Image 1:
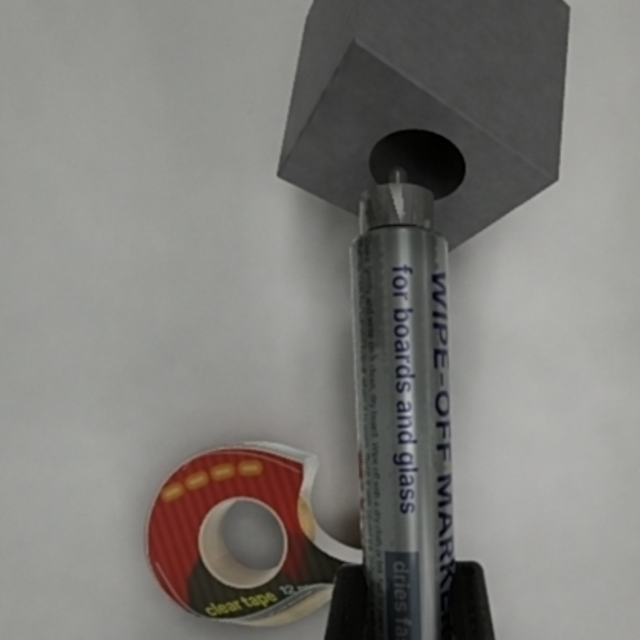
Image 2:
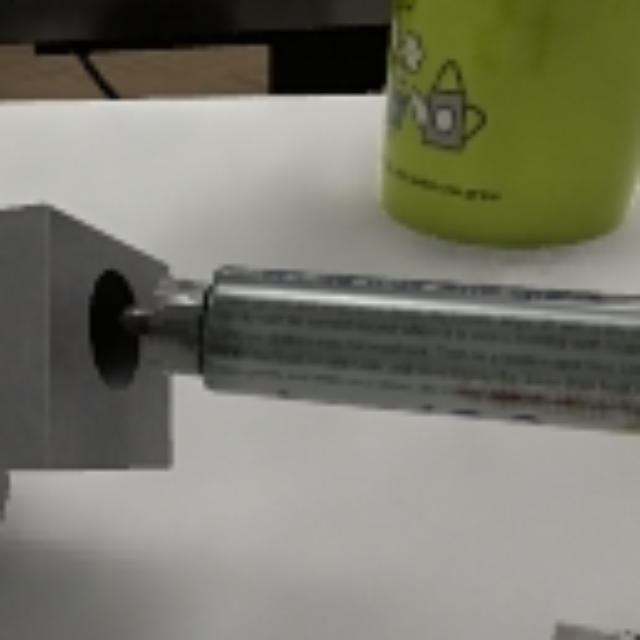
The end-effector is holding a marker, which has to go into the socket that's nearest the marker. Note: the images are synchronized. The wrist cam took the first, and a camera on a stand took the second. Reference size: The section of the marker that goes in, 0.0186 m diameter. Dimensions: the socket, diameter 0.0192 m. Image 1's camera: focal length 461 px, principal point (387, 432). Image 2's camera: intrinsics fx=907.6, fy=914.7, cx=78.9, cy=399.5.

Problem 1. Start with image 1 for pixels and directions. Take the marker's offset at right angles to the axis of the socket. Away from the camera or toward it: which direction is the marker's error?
Toward the camera.
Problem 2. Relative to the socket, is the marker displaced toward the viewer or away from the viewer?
Toward the viewer
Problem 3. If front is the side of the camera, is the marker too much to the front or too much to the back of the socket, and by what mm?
Too much to the front, 3.2 mm.
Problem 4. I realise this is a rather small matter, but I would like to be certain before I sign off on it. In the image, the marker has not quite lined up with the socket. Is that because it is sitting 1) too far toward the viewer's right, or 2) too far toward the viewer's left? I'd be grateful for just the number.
2
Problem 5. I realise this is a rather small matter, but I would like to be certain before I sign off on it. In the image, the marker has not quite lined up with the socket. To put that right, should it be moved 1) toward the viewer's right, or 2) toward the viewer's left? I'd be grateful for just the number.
1
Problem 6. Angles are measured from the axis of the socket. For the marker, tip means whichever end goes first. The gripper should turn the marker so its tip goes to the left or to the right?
So the tip goes to the right.
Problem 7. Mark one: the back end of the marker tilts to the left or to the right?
right
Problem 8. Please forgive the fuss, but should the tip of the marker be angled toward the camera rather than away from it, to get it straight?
No
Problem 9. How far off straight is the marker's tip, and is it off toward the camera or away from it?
13°, toward the camera
